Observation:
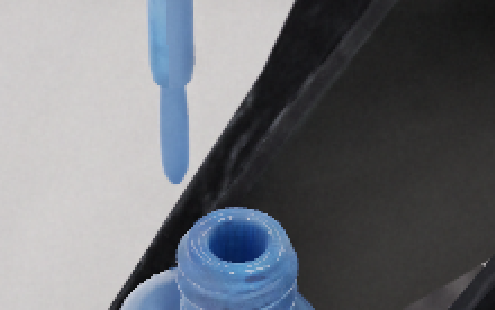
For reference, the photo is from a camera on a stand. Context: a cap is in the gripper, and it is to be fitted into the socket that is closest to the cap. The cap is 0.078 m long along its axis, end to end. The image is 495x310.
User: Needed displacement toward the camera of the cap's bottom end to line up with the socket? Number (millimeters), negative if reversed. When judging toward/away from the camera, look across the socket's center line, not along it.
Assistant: 7

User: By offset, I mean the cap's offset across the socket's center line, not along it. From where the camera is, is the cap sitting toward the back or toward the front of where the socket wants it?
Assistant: back

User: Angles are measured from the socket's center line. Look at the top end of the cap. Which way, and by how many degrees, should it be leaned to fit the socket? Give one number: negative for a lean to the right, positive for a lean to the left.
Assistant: -2°

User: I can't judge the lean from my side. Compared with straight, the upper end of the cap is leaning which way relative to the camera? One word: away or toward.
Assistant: away
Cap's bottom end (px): [175, 180]
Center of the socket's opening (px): [237, 240]
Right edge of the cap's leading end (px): [189, 180]
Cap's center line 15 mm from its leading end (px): [172, 65]
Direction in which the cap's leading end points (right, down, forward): [0.00, 0.77, 0.64]
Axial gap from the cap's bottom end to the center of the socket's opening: 2 mm
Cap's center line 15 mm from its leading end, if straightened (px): [176, 72]
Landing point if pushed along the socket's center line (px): [175, 193]
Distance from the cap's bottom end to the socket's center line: 10 mm
